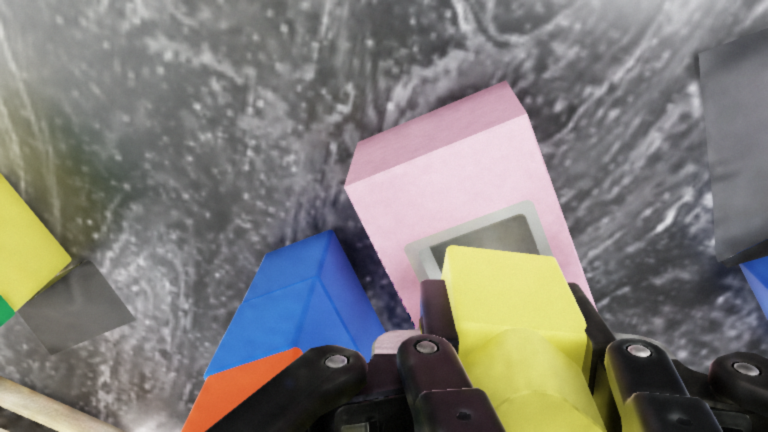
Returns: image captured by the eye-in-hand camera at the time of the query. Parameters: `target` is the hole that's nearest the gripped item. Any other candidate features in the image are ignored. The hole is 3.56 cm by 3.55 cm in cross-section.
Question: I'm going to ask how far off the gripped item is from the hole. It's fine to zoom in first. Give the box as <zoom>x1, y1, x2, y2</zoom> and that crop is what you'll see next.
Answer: <zoom>240, 2, 670, 432</zoom>
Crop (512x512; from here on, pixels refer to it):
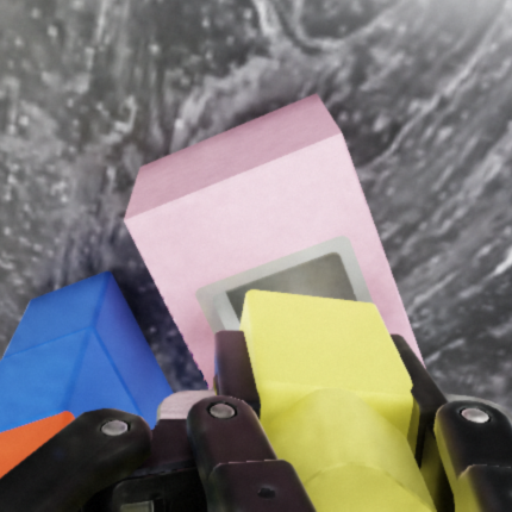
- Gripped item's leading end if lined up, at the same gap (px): (303, 362)
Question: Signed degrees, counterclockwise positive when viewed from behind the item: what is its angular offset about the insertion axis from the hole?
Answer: -31
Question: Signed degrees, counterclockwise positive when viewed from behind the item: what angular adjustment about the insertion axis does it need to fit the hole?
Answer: +31
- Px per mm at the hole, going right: 3.7
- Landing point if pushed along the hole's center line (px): (292, 317)
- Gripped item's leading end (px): (299, 351)
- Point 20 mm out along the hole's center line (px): (304, 369)
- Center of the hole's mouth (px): (296, 328)
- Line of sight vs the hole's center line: 31°
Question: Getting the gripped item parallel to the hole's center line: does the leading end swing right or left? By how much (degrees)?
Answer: Right, 1°
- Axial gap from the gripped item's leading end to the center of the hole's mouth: 17 mm
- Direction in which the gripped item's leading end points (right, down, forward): [0.02, -0.43, 0.90]
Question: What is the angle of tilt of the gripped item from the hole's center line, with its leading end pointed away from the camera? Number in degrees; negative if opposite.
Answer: -1
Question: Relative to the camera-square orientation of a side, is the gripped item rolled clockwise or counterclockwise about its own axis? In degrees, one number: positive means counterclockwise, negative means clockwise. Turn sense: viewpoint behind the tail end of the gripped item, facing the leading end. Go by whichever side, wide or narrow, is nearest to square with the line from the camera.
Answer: -23
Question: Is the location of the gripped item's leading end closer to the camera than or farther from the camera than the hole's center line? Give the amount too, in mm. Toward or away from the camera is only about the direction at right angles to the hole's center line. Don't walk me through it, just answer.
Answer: Closer, 3 mm
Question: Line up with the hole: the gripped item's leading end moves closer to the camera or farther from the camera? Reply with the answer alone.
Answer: Farther
